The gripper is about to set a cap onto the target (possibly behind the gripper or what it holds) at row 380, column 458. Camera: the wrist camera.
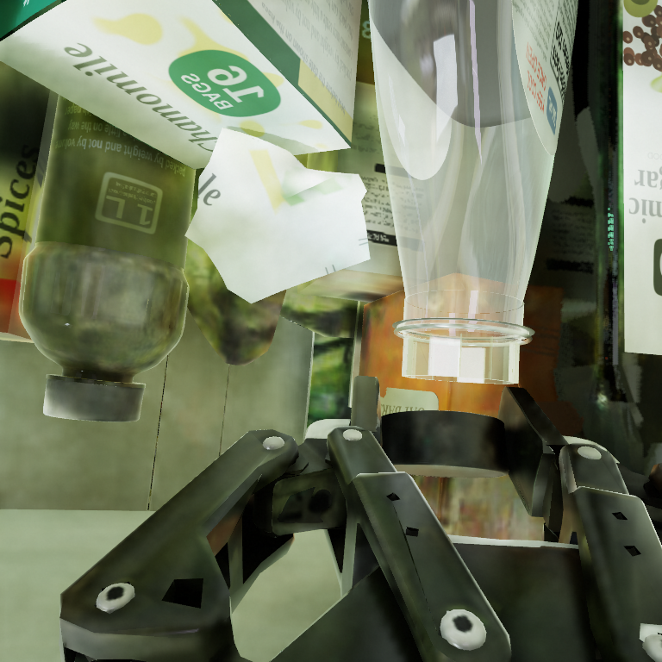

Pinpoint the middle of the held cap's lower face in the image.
(439, 421)

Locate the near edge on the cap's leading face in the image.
(438, 409)

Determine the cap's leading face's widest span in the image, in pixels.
127 px

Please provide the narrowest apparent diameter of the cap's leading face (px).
21 px

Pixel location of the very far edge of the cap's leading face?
(440, 431)

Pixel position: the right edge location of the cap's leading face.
(503, 422)

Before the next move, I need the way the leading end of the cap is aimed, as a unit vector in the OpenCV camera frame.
[0.05, -0.94, 0.33]

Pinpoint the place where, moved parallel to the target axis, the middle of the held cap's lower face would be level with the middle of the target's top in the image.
(441, 380)

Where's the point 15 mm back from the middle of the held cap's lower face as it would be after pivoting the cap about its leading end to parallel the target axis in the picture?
(436, 470)

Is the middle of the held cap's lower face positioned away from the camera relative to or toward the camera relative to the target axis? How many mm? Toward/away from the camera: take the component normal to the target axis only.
Unclear from this view: probably between 3 mm toward and 20 mm away. A closer look or another angle would help.

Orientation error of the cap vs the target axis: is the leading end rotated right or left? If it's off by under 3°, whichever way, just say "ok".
left

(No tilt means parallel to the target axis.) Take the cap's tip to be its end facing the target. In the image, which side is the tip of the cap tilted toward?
Left

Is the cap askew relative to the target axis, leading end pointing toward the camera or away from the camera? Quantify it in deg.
away, 11°

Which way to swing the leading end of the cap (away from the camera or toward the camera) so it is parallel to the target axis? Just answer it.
toward

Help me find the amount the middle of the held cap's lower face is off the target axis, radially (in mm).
10 mm
